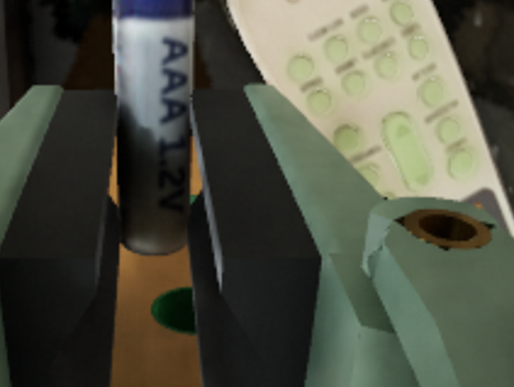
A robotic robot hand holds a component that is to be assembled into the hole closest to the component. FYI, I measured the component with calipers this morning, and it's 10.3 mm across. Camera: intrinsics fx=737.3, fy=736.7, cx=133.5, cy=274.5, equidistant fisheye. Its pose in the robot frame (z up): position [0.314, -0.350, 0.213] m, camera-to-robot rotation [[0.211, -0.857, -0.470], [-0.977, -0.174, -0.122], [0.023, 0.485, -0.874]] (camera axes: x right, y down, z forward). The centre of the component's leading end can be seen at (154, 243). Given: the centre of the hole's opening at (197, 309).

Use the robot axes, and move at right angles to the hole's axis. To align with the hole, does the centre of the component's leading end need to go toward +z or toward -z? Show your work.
Move to the right ≈ 6.7 mm, along [0.22, -0.97, 0.09]
Move away from the viewer ≈ 2.6 mm, along [0.02, -0.08, -1.00]
z: 6.7 × 0.09 + 2.6 × -1.0 = -2.0 mm
Answer: -z
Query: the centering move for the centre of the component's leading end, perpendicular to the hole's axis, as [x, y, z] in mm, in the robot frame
[1.5, -6.8, -2.0]
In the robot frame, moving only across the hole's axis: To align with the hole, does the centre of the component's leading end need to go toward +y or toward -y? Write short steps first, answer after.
Move to the right ≈ 6.7 mm, along [0.22, -0.97, 0.09]
Move away from the viewer ≈ 2.6 mm, along [0.02, -0.08, -1.00]
y: 6.7 × -0.97 + 2.6 × -0.08 = -6.7 mm
Answer: -y
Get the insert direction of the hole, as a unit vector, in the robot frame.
[-0.98, -0.22, 0.00]
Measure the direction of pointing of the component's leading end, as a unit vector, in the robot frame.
[-0.98, -0.22, 0.00]
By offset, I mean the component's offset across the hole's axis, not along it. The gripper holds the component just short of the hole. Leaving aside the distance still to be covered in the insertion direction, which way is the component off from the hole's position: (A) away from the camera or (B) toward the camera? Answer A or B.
B
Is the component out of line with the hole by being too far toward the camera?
Yes
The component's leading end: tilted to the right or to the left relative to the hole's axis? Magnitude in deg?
0°
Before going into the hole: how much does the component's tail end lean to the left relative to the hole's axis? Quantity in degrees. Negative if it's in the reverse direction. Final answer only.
0
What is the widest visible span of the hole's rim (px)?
84 px
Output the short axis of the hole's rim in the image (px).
44 px
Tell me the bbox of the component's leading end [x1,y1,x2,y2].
[118, 228, 189, 260]
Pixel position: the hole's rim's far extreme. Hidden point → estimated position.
(196, 288)
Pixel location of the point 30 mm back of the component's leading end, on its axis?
(154, 37)
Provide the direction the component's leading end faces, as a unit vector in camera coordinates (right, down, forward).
[0.01, 0.87, 0.49]
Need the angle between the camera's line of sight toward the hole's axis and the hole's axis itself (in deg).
58°
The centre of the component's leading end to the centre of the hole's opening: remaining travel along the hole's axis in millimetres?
12.6 mm
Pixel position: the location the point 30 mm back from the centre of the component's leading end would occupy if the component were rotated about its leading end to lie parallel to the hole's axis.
(155, 37)
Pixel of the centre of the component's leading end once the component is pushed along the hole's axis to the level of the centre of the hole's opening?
(153, 317)
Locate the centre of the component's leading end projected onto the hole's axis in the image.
(200, 236)
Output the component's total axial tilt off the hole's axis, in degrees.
0°
